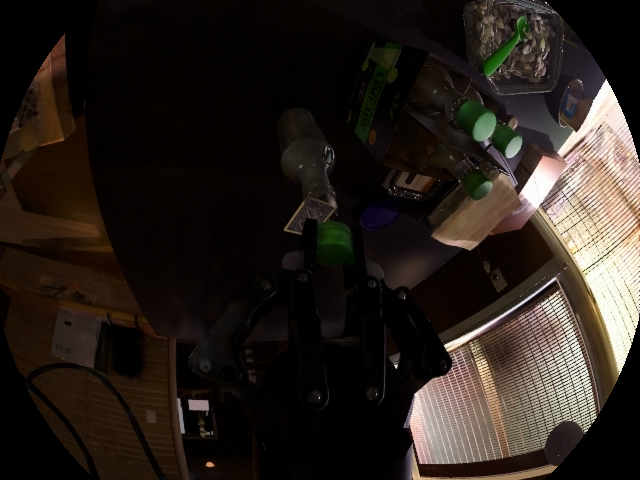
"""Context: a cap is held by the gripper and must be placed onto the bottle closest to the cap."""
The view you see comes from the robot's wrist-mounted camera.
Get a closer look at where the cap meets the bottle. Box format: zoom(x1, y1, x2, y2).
zoom(280, 190, 380, 290)
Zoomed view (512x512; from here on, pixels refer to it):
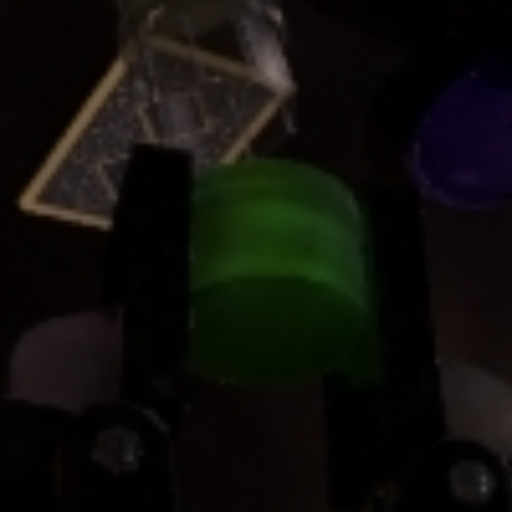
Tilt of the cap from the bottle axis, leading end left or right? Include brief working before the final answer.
Leading end at (261, 221)
10 mm back along its center line: (263, 285)
If it were straight, that would be at (280, 283)
The difference has a component of 16.1 px left
At about 8.13 px/mm, that's 16.1 / 8.13 = 2.0 mm
Its back end leans asin(2.0 / 10) = 12° that way, so its leading end points right
So: right
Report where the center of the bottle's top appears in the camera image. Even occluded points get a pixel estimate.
(229, 124)
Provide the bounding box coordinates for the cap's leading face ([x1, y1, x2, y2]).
[163, 156, 358, 278]
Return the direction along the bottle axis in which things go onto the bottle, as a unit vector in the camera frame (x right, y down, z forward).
[-0.21, -0.78, 0.59]
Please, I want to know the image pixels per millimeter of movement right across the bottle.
7.3
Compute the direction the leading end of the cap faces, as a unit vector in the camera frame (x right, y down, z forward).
[0.00, -0.80, 0.60]
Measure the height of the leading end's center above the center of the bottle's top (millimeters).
17.4 mm
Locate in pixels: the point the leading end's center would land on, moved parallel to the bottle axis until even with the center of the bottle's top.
(231, 125)
